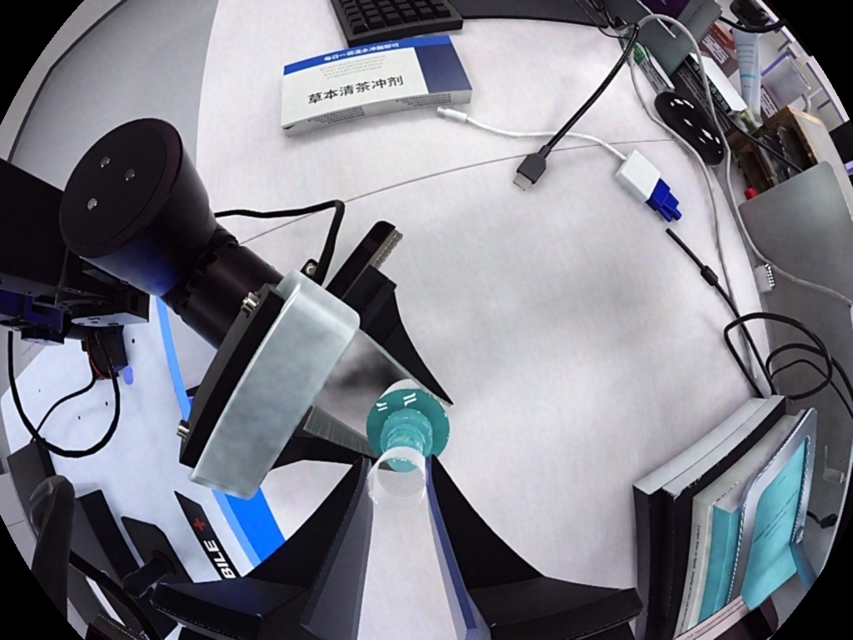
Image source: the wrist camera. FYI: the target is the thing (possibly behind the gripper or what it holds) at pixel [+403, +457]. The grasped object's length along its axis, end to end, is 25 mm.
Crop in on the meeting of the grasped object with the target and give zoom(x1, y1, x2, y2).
zoom(320, 410, 460, 550)
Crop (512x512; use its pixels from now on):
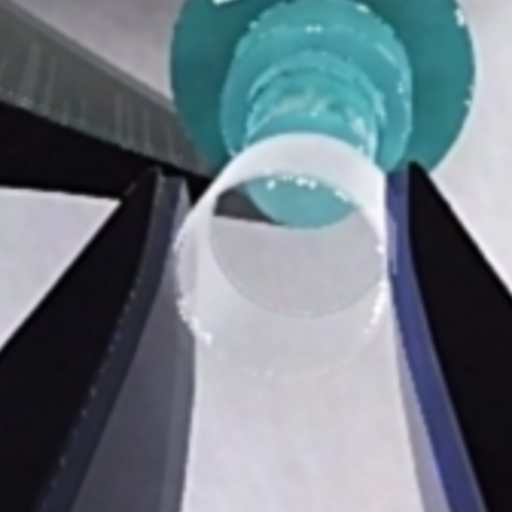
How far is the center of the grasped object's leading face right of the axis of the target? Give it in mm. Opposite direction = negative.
0.7
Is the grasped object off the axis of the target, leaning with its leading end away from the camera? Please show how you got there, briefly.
If it were straight, the grasped object would be seen about 22° from end-on
It's seen about 12° from end-on
Its back end leans 22 - 12 = 10° towards the camera, so its leading end points away from the camera
So: Yes
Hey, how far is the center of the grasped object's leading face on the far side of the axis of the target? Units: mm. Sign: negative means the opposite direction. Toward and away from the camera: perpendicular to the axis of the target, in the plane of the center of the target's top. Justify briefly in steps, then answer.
Leading end at (303, 225), target at (306, 172)
Gap along the axis ≈ 7.4 mm
Pushed straight on, it lands at (307, 202)
Its miss has a component of 29.4 px away from the camera
Scale that way ≈ 8.15 px/mm
Offset = 29.4 / 8.15 = 3.6 mm
So: 3.6
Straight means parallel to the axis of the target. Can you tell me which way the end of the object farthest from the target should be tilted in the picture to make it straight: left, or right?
Right
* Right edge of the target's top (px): (371, 182)
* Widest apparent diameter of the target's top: 131 px
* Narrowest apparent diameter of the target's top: 119 px
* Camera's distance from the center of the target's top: 13.6 cm
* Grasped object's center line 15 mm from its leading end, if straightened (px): (294, 281)
